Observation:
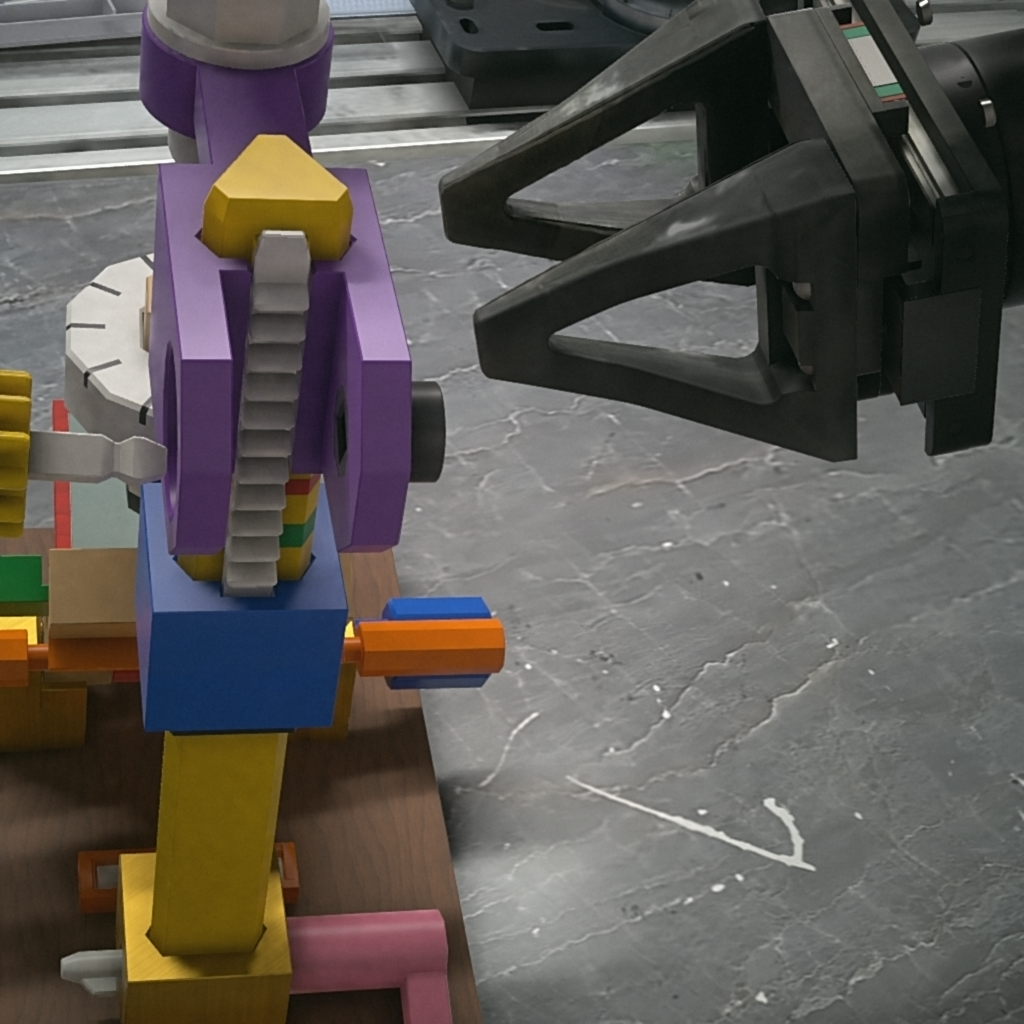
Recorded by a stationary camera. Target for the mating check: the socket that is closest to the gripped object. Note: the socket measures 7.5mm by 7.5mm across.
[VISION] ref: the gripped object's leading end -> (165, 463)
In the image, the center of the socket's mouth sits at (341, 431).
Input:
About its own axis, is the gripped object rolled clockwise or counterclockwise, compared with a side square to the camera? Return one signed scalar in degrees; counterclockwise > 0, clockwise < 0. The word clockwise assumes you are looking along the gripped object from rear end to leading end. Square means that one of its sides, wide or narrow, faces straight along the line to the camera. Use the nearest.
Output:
9.6
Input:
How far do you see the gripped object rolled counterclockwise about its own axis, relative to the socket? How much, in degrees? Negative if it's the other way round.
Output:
-8.6
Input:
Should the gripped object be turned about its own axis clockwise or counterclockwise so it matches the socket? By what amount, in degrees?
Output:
8.6° counterclockwise
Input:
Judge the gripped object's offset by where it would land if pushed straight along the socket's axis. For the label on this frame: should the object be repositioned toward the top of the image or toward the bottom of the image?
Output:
Top
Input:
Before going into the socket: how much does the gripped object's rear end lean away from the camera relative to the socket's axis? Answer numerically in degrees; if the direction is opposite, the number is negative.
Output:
-0.3
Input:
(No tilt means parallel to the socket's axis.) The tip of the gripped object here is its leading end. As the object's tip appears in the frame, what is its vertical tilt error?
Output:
Tip tilted down
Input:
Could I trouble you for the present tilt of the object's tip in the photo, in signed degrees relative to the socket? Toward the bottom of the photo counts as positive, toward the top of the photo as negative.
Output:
+3.7°
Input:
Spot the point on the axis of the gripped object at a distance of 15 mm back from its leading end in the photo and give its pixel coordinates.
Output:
(71, 457)
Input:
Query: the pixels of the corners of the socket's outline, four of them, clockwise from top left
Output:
(343, 402), (346, 446), (339, 461), (336, 417)
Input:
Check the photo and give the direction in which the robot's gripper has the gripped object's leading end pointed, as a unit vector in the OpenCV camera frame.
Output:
[0.97, 0.05, 0.24]
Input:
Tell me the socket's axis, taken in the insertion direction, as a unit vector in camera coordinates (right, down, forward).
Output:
[0.97, -0.01, 0.23]
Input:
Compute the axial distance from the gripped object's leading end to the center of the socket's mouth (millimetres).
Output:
28.8
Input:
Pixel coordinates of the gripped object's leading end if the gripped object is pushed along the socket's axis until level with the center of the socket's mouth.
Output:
(341, 462)
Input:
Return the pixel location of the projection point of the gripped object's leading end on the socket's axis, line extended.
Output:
(165, 432)
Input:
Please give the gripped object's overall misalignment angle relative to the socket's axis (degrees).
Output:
3.7
